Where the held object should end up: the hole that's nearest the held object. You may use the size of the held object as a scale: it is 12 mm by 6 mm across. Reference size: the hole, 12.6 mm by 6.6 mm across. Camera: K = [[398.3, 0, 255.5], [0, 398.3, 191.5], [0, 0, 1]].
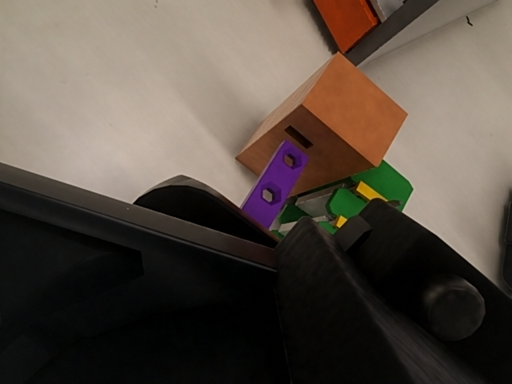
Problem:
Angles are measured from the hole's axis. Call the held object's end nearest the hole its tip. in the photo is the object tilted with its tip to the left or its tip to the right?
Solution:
left

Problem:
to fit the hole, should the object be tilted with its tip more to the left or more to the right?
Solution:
right

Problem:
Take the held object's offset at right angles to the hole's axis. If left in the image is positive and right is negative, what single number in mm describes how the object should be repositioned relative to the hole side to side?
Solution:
+1.7 mm

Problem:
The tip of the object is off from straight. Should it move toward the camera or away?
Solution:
toward

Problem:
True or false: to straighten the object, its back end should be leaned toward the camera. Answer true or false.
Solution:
false

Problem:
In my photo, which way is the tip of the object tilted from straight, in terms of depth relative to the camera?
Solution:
Away from the camera

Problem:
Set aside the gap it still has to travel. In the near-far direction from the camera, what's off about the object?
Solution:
It's too near the camera.

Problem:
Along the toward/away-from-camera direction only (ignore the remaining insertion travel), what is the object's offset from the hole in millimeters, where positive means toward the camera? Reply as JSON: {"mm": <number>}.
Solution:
{"mm": 1.9}

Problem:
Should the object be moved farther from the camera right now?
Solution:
Yes
